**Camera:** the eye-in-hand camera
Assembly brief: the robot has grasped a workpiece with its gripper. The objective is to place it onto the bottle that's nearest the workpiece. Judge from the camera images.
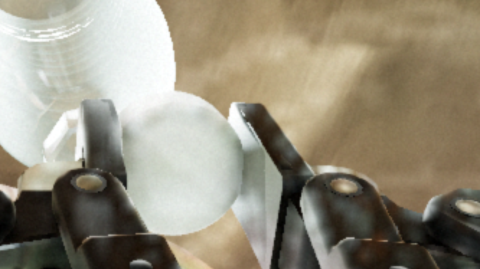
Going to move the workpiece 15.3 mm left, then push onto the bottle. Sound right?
Not yet. Swing the workpiece's tail end 13° to the far side, pivoting on its leading end. Then make that move, and guide it straight on.
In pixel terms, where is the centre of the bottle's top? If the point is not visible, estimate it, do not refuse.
(99,165)
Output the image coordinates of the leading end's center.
(167,154)
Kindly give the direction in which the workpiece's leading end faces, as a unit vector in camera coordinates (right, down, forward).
[-0.03, -0.26, 0.97]
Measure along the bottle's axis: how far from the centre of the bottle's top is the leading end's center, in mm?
6.1 mm
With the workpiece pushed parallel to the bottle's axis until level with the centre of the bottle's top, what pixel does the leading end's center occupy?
(161,141)
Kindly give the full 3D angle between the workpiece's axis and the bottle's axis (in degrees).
13°
